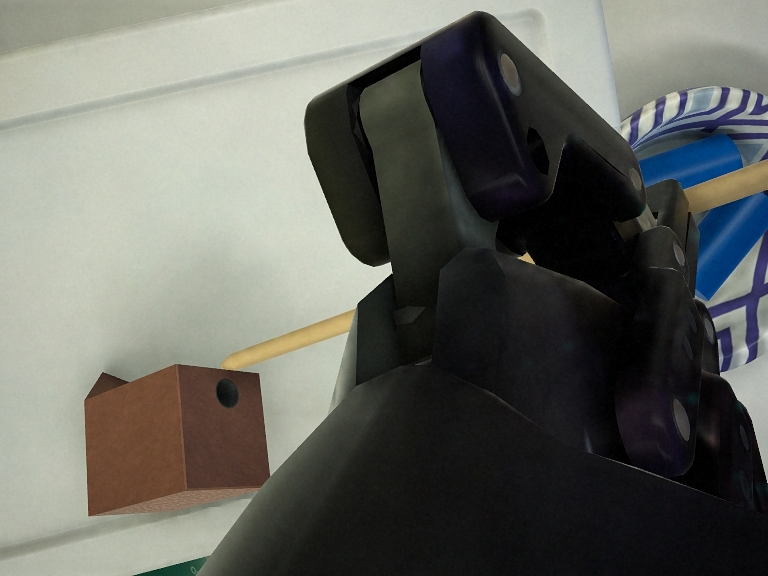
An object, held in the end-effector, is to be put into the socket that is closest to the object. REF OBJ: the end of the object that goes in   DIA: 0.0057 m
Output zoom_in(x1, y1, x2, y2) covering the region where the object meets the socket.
zoom_in(160, 290, 280, 410)
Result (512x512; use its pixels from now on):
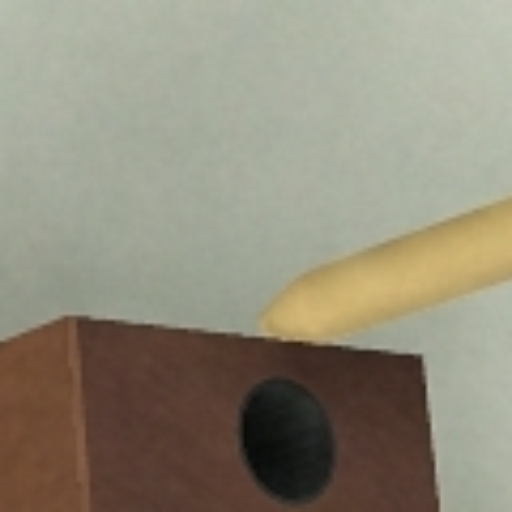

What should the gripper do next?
Swing the object's tail end 3° to the near side, pivoting on its leading end. Shift the object 9 mm toward the bottom of the picture and 4 mm to the far side. Then guide it straight in.

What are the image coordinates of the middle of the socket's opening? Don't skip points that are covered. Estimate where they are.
[287, 441]

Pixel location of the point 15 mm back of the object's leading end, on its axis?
[416, 271]

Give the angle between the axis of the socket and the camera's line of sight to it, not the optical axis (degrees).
45°

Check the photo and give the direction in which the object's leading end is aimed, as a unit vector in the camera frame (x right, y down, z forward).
[-0.82, 0.30, 0.50]

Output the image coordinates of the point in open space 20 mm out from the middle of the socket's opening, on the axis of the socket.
[473, 376]

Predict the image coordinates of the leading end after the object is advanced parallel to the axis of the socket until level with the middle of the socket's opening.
[215, 343]

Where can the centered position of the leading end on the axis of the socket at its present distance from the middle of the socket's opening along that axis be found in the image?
[340, 423]
